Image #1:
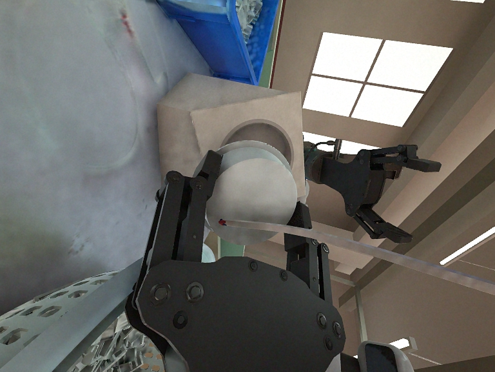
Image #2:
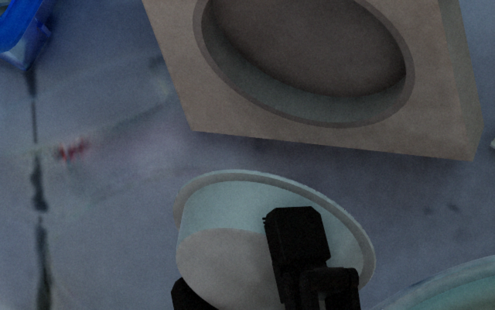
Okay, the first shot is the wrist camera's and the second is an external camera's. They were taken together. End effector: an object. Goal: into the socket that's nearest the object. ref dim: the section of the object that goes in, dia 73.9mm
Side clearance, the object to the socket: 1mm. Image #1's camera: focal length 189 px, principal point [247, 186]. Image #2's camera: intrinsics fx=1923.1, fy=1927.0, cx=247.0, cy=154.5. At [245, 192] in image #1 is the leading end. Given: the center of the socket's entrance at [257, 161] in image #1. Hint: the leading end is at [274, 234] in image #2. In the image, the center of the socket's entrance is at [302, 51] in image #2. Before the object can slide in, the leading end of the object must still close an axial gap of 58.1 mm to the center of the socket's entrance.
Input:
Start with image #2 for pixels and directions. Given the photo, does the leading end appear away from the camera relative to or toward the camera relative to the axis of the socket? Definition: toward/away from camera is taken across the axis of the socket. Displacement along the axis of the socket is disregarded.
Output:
away

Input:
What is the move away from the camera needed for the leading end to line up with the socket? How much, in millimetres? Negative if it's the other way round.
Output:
-26.9

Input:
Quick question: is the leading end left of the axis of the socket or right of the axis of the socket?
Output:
right

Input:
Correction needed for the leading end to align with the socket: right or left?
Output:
left

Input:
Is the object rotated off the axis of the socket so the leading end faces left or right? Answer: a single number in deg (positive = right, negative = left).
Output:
-1
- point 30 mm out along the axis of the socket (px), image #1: [269, 169]
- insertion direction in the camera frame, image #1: [-0.29, -0.34, 0.89]
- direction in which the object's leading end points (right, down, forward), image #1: [-0.28, -0.35, 0.89]
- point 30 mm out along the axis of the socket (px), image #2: [276, 115]
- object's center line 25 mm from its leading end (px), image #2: [252, 292]
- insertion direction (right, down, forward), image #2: [0.32, -0.76, 0.57]
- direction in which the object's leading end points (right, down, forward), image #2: [0.30, -0.77, 0.56]
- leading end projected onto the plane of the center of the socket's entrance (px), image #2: [323, 109]
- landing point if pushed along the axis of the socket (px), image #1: [229, 170]

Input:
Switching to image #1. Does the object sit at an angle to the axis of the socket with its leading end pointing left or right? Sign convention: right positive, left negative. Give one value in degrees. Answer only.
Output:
1

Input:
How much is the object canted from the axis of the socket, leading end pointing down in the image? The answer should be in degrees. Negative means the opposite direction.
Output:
-1
